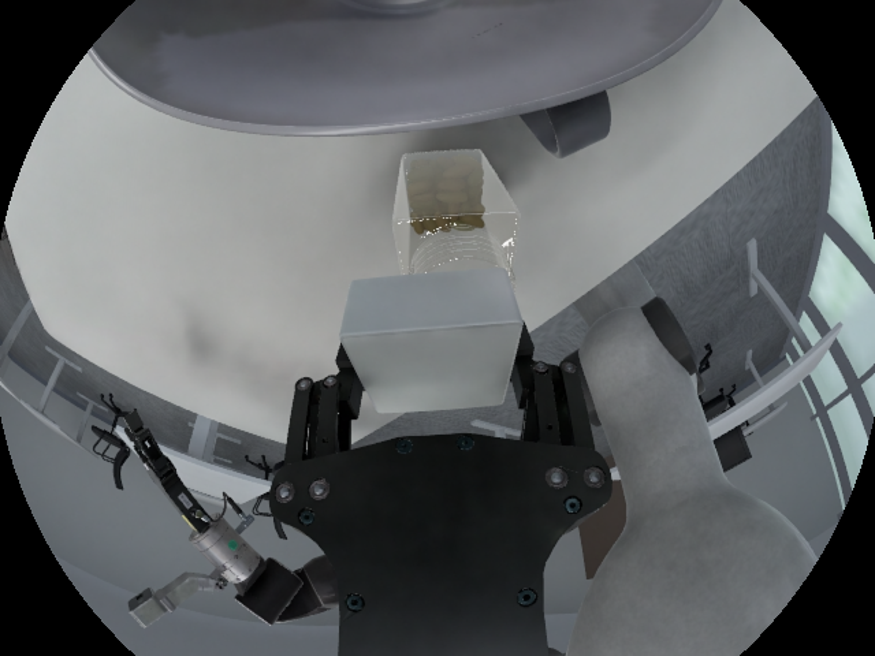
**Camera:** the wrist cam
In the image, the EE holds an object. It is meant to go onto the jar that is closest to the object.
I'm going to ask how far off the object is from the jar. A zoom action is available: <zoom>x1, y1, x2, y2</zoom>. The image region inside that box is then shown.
<zoom>320, 170, 590, 440</zoom>
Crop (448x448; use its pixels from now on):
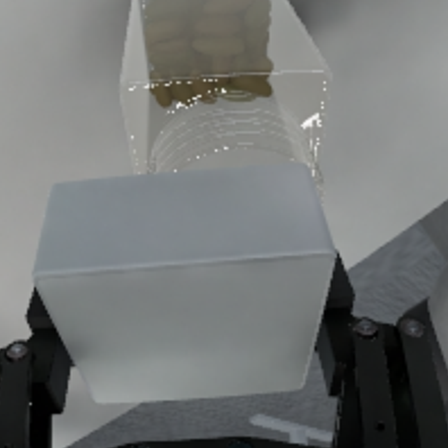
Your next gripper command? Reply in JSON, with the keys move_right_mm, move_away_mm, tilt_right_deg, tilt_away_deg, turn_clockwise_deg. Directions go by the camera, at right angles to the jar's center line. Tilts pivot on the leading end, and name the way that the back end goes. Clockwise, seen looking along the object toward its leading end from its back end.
{"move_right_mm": 14.2, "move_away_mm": -3.9, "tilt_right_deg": 0, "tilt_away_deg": 0, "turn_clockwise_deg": 0}
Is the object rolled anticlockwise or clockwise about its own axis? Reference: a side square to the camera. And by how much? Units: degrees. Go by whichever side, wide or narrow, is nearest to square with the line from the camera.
anticlockwise, 2.2 deg
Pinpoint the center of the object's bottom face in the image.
[187, 257]
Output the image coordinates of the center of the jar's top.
[238, 215]
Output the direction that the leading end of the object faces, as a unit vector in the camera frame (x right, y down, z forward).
[-0.05, -0.76, 0.65]
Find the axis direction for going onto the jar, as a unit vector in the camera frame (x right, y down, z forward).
[-0.06, -0.76, 0.65]
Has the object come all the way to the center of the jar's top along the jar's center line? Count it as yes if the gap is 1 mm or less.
no
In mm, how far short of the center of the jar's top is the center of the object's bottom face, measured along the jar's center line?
9.1 mm
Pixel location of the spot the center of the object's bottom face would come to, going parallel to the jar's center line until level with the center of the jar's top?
[185, 231]
